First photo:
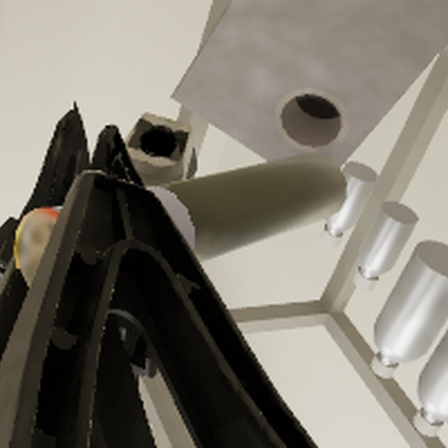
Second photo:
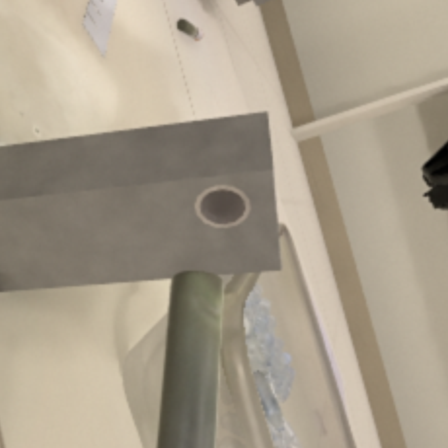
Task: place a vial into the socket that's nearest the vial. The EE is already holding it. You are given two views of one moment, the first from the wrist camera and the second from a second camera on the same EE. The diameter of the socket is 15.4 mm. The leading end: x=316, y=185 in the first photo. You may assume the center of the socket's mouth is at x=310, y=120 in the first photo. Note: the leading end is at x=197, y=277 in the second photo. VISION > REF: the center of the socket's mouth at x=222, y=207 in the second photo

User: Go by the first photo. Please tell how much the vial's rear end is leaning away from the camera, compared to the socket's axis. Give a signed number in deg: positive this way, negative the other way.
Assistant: -12
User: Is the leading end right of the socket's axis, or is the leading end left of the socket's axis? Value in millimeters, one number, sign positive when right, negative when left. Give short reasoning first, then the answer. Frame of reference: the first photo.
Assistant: Leading end at x=316, y=185, socket at x=310, y=120
Gap along the axis ≈ 35.5 mm
Pushed straight in, it lands at x=342, y=117
Its miss has a component of 28.1 px right
Scale that way ≈ 4.12 px/mm
Offset = 28.1 / 4.12 = 6.8 mm
Answer: 6.8
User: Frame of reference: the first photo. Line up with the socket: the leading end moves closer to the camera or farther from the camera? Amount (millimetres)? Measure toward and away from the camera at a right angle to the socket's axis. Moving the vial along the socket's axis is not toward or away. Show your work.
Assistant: The first photo: leading end at x=316, y=185, socket at x=310, y=120
The second photo: leading end at x=197, y=277, socket at x=222, y=207
Let g be the gap along the axis, d the offset away from the first photo's camera, and s the offset to the right in the first photo
s ≈ 6.8 mm
In the first photo it looks 12.5 mm out along the axis: 0.46 g + 0.89 d - 0.03 s = 12.5
In the second photo it looks 19.4 mm out along the axis: 0.65 g - 0.29 d - 0.7 s = 19.4
Solving: g = 35.4 mm, d = -4.0 mm
Answer: 4.0 mm farther
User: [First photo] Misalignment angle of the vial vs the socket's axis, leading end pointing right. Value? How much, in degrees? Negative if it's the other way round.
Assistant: 22
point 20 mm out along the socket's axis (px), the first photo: x=294, y=155
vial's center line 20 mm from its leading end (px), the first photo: x=269, y=198
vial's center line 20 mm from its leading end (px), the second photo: x=192, y=351
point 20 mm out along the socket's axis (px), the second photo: x=221, y=250
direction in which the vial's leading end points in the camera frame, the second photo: [0.07, -0.93, 0.36]
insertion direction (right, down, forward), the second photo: [0.06, -0.69, 0.72]
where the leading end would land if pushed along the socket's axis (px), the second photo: x=203, y=196
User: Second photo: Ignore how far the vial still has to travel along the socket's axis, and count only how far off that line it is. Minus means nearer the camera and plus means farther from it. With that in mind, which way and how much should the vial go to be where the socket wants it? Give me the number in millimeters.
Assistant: +4.5 mm
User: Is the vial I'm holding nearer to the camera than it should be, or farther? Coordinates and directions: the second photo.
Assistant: It's nearer than it should be.
